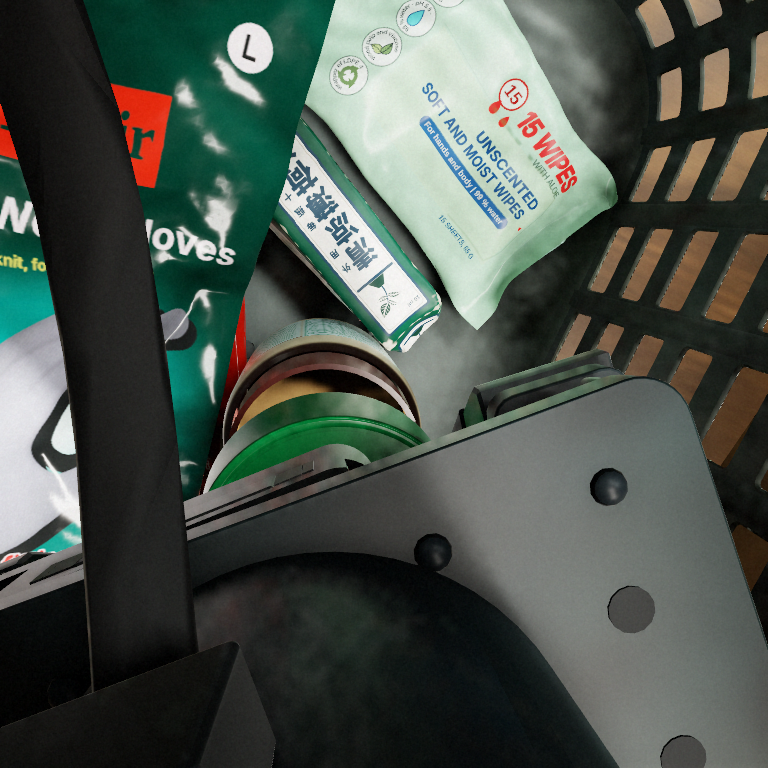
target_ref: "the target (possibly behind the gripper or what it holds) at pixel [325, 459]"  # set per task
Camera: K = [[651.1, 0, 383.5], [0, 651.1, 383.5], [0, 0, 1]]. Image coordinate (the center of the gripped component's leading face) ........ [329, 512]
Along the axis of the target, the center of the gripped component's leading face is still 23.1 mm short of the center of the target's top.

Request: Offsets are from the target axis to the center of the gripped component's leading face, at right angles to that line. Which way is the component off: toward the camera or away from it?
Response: Away from the camera, 7 mm.
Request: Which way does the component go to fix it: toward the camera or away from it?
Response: Toward the camera, 7 mm.
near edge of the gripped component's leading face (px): [319, 392]
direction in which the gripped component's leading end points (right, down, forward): [-0.15, -0.24, 0.96]
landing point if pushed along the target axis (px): [327, 480]
